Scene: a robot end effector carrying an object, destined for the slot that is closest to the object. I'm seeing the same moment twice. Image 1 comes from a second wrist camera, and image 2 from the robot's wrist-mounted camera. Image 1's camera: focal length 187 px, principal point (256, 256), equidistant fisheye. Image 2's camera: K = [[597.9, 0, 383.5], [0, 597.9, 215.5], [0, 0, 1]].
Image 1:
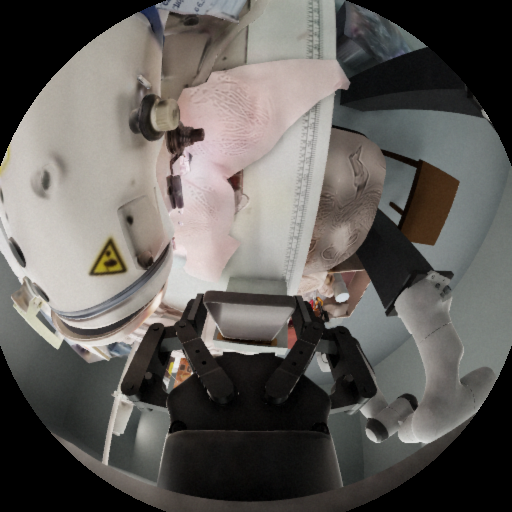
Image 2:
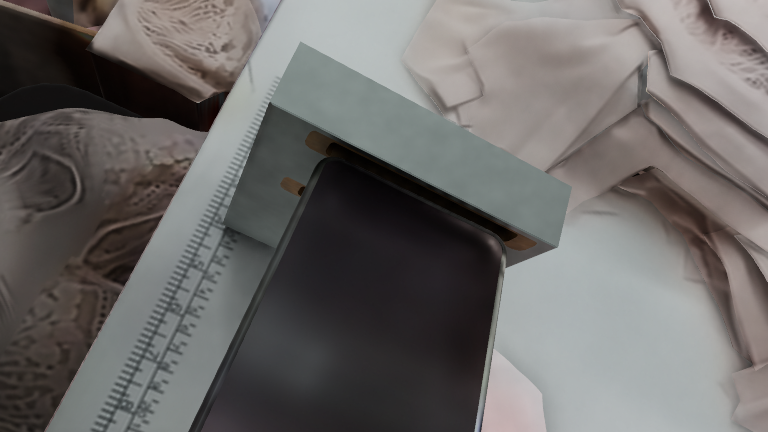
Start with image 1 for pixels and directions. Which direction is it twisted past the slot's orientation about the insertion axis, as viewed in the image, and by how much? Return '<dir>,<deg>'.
counterclockwise,3

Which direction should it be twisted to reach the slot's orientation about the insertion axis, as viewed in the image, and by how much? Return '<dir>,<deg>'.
clockwise,3

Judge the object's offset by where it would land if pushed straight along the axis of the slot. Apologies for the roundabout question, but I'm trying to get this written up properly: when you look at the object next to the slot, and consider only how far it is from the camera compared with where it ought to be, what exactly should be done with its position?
Move it closer to the camera

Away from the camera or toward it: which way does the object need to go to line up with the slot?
toward

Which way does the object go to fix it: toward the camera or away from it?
Toward the camera, 4 mm.

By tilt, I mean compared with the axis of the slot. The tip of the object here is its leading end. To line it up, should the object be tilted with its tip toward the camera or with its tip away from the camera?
Tilt it 17° with its tip toward the camera.

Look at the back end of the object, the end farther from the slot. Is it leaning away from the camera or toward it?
Toward it

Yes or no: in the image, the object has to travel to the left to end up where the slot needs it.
Yes
